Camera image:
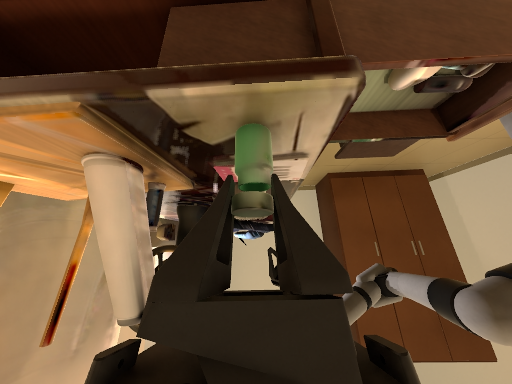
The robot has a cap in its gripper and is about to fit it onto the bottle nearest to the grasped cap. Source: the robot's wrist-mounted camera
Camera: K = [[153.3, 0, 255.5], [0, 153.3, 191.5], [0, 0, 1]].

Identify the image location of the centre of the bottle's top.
(254, 187)
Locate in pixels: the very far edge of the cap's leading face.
(252, 204)
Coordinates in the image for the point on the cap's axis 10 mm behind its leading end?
(252, 212)
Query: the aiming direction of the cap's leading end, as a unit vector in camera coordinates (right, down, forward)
[-0.01, -0.93, 0.37]
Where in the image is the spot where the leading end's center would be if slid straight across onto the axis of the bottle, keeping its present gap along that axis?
(254, 199)
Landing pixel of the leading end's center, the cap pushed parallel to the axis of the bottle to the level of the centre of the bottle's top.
(252, 187)
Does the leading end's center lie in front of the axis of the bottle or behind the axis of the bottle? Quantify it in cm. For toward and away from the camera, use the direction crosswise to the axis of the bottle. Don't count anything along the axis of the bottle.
Hard to tell from this view: somewhere between 0.90 cm in front and 0.20 cm behind. A closer look or another angle would help.
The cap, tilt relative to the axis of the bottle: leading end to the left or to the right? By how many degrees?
1° right
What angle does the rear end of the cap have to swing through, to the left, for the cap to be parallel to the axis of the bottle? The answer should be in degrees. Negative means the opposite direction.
-1
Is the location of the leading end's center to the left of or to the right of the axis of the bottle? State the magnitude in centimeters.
0.16 cm left
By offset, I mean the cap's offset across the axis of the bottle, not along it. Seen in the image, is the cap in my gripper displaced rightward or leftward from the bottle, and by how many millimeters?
Leftward, 1.6 mm
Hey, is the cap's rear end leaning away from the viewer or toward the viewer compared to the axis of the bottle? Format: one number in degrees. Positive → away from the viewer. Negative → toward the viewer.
-5
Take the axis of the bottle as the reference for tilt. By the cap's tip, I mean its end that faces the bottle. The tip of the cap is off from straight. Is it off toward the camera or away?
away
